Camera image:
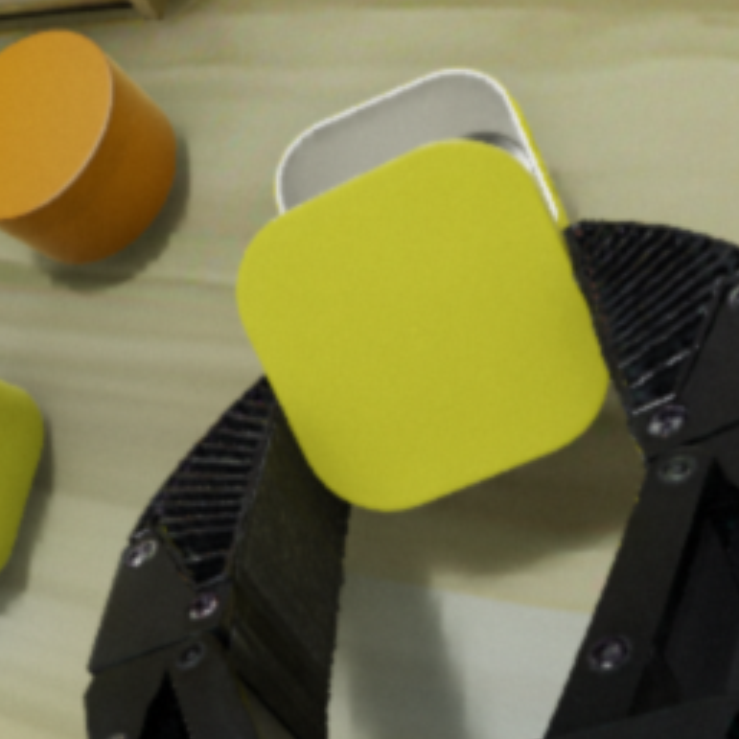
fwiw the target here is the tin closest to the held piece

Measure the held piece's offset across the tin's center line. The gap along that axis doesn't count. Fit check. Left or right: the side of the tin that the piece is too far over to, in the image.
Right
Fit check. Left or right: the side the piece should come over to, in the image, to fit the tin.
Left
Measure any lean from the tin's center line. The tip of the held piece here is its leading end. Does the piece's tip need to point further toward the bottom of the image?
Yes
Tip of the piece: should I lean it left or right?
Right.
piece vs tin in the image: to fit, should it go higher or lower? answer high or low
high
